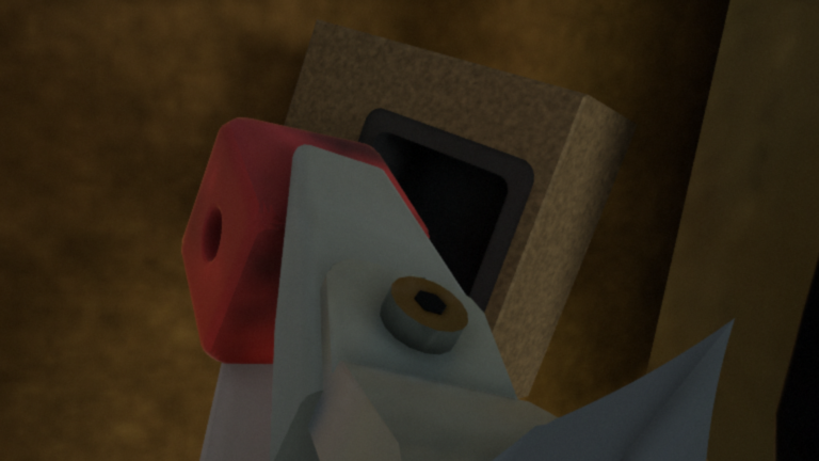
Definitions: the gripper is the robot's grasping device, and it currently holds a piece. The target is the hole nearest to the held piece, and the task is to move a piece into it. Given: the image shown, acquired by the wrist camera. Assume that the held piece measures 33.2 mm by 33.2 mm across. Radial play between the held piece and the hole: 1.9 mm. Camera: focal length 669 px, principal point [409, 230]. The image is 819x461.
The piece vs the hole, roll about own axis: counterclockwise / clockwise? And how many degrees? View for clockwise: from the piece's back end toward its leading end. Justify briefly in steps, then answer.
Across its leading end, its midline runs from [344, 311] to [407, 188]
Matched to the hole, that would run from [353, 325] to [395, 176]
So it's rolled about 19° clockwise
=> clockwise, 19°
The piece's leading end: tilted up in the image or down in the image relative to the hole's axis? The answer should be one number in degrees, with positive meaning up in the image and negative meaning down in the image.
-2
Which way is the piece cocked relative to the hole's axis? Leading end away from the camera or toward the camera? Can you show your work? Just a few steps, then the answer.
If it were straight, the piece would be seen about 39° from end-on
It's seen about 60° from end-on
Its back end leans 60 - 39 = 21° away from the camera, so its leading end points toward the camera
=> toward
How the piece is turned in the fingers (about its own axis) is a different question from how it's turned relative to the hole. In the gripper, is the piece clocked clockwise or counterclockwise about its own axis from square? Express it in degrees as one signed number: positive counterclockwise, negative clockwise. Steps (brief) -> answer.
Across its leading end, its midline runs from [344, 311] to [407, 188]
Square in the fingers, that would run from [345, 313] to [405, 186]
So it's rolled about 2° clockwise
=> -2
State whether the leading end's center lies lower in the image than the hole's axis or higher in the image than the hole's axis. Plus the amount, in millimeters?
lower, 4.7 mm
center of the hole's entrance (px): [411, 233]
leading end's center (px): [374, 253]
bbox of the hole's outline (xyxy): [328, 128, 512, 350]
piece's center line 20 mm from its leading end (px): [281, 242]
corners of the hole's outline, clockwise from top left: [378, 128], [512, 180], [448, 350], [328, 277]
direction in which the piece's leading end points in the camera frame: [0.83, 0.12, 0.54]
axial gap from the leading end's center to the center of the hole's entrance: 11.7 mm
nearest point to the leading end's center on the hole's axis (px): [377, 229]
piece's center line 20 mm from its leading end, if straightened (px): [303, 249]
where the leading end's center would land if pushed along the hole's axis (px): [408, 255]
